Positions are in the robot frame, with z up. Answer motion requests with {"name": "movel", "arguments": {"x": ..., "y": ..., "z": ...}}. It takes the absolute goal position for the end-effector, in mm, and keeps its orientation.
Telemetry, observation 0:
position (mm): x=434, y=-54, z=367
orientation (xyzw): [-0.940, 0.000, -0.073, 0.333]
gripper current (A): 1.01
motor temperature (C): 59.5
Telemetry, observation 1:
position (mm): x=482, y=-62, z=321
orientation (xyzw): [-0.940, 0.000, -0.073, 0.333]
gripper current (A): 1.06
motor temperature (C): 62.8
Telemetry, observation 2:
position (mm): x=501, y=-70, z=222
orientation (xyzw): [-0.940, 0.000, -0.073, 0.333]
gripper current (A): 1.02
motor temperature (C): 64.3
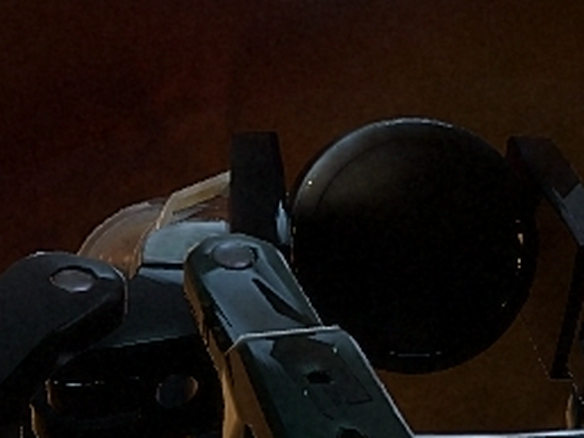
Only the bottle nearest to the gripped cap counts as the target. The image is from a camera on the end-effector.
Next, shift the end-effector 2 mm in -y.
{"name": "movel", "arguments": {"x": 501, "y": -72, "z": 222}}
